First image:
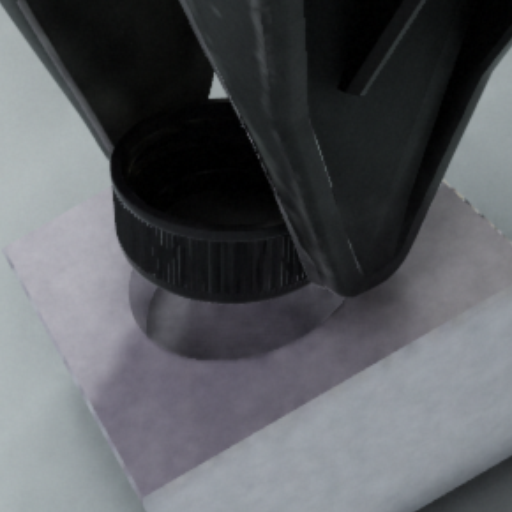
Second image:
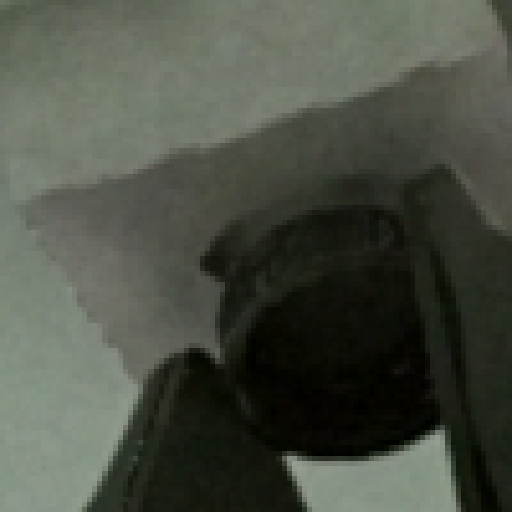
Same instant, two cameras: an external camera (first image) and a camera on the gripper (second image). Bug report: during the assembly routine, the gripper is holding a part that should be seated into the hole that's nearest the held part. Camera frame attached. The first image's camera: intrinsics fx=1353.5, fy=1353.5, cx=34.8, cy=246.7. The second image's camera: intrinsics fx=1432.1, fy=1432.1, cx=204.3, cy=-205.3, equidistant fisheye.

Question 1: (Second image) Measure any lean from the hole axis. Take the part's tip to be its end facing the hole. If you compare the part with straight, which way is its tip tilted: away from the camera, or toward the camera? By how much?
Away from the camera, 19 degrees
